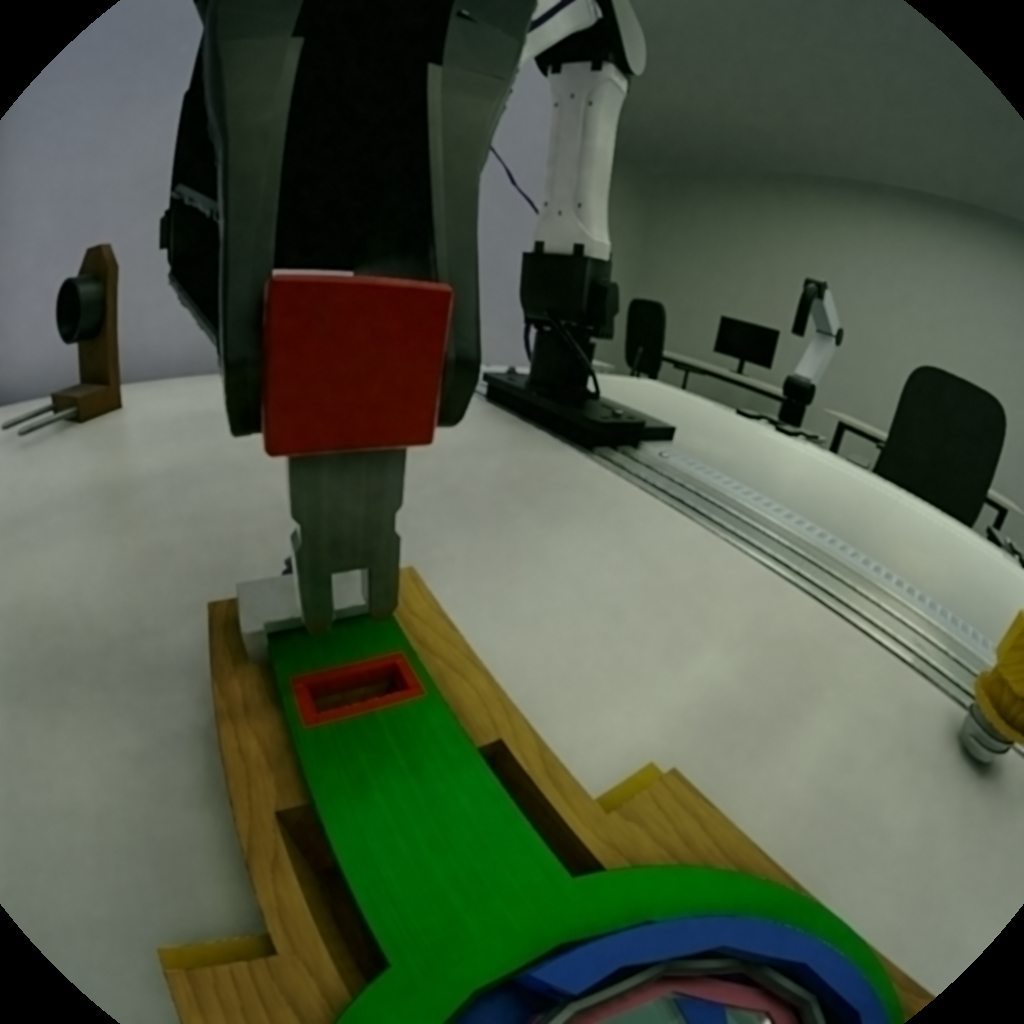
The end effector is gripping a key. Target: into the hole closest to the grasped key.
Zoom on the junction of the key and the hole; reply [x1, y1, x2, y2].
[20, 180, 650, 810]
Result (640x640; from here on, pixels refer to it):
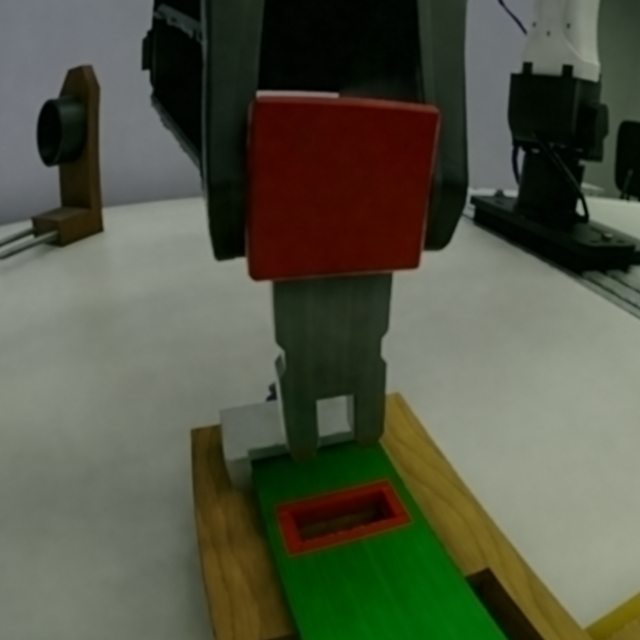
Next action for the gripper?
Shift the key 2.4 mm to the near side. Then guide it straight in.
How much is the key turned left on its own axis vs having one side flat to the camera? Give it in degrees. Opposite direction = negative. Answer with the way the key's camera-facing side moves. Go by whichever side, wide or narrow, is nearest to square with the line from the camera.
-13
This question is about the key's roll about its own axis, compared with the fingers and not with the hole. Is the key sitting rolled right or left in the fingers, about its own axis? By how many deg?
1° right
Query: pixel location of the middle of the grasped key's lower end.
(334, 450)
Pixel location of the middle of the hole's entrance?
(341, 515)
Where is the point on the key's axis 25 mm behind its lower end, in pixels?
(330, 309)
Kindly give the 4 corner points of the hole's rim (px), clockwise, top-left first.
(290, 513), (380, 491), (393, 515), (300, 540)
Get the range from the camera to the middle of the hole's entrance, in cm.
8.4 cm
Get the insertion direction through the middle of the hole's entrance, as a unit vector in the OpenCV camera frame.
[-0.15, 0.88, 0.44]
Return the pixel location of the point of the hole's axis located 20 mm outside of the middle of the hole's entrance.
(333, 429)
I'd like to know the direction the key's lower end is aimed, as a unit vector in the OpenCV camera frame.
[-0.17, 0.88, 0.44]
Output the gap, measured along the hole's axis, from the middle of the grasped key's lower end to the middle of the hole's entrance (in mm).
13.6
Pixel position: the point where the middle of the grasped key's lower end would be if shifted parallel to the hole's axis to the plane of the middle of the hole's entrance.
(340, 505)
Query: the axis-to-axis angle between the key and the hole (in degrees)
1
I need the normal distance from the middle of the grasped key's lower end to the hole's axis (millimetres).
2.4
